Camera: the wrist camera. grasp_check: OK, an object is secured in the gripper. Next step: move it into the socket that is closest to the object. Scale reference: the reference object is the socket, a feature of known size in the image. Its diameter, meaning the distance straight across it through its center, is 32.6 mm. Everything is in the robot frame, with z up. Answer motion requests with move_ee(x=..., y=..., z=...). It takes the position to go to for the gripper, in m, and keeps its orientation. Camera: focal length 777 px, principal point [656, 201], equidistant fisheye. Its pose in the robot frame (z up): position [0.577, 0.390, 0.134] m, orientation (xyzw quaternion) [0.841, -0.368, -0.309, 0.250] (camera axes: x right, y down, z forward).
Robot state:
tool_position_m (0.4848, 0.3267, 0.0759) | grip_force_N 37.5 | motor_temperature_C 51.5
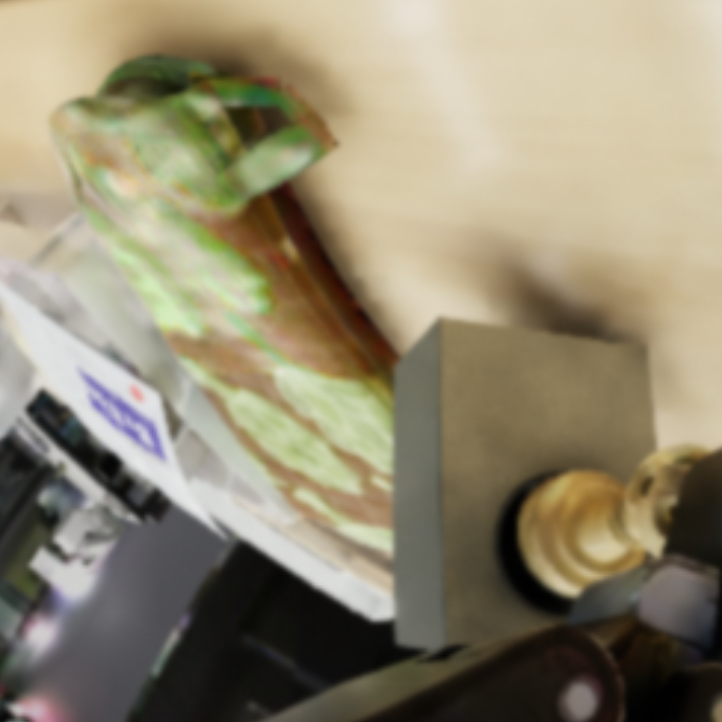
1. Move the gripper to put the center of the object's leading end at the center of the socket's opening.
move_ee(x=0.4823, y=0.3268, z=0.0783)
